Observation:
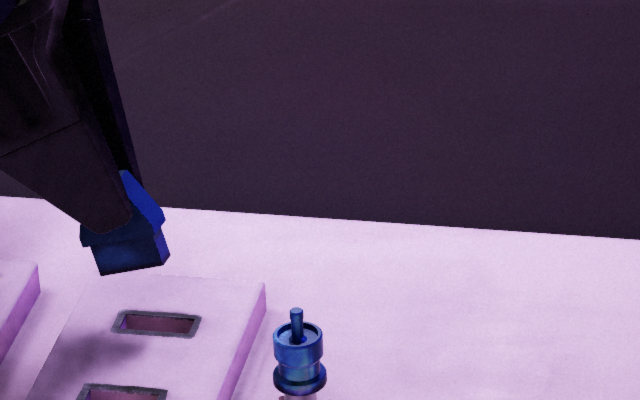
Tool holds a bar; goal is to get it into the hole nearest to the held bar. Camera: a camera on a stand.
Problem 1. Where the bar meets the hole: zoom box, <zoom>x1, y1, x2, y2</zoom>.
<zoom>70, 180, 270, 380</zoom>
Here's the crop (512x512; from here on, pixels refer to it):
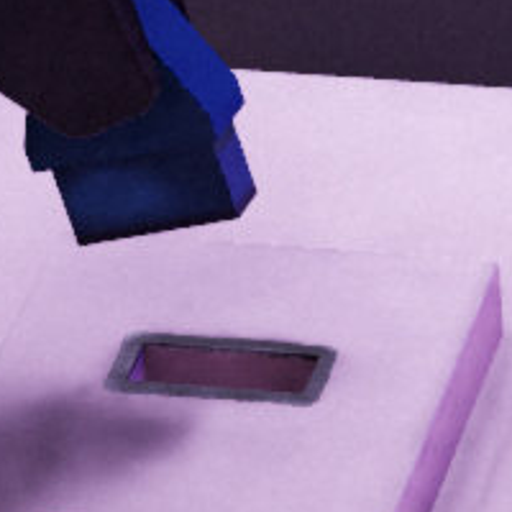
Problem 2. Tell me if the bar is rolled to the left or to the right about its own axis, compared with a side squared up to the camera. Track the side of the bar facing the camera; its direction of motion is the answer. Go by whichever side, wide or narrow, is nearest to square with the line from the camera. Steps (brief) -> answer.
Across its bottom, its midline runs from (88, 233) to (248, 205)
Square to the camera, that would run from (83, 249) to (252, 189)
So it's rolled about 27° to the left
So: Left
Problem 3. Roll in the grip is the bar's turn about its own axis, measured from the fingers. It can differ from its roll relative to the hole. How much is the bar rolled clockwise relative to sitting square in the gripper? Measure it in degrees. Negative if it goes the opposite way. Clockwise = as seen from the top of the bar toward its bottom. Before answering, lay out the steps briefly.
Across its bottom, its midline runs from (88, 233) to (248, 205)
Square in the fingers, that would run from (86, 237) to (250, 201)
So it's rolled about 6° clockwise
So: 6
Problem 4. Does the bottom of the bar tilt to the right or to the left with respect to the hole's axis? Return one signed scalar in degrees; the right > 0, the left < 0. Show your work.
Bottom at (168, 219)
10 mm back along its center line: (137, 133)
If it were straight, that would be at (160, 136)
The difference has a component of 22.8 px to the left
At about 9.74 px/mm, that's 22.8 / 9.74 = 2.3 mm
Its top leans asin(2.3 / 10) = 13° that way, so its bottom points to the right
So: 13
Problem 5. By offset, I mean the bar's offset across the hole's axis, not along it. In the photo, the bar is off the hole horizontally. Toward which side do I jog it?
The right side
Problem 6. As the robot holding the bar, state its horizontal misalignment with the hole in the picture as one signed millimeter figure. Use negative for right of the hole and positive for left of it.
+4.3 mm
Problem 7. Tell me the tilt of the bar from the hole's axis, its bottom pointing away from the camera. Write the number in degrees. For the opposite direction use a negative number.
-11
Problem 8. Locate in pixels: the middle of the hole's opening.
(222, 367)
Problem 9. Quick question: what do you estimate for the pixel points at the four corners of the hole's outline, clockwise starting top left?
(143, 341), (321, 355), (303, 394), (123, 380)
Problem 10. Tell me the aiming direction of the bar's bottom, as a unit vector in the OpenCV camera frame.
[0.29, 0.89, 0.34]
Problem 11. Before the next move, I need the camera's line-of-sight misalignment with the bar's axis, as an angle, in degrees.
70 deg
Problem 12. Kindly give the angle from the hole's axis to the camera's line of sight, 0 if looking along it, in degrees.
57 deg
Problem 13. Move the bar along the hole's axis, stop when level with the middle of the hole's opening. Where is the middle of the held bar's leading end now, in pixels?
(181, 369)
